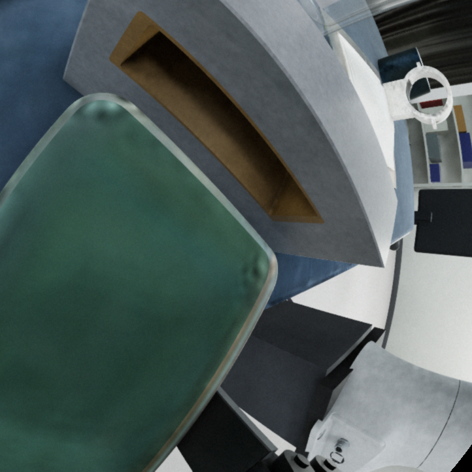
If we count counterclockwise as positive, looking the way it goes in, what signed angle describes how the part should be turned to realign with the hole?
5.1°

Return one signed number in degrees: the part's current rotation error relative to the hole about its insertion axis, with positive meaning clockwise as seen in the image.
5.1

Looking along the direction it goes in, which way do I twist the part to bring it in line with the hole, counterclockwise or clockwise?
Twist it 5.1° counterclockwise.
